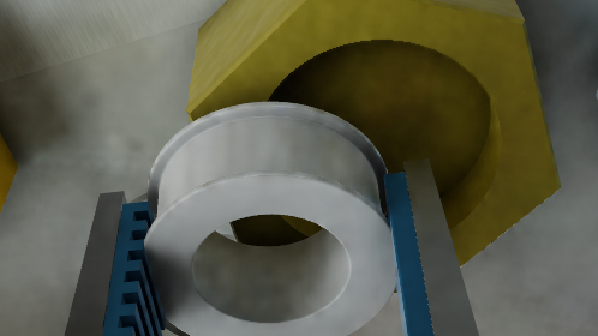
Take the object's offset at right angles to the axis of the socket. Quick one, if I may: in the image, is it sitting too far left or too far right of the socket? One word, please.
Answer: left

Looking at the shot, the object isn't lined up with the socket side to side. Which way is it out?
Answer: Left

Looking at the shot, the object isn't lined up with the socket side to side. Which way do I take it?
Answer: Right

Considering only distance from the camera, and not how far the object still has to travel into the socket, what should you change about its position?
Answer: Move it closer to the camera

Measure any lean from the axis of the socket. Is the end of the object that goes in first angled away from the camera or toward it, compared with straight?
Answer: toward

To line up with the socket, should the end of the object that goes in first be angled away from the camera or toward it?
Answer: away
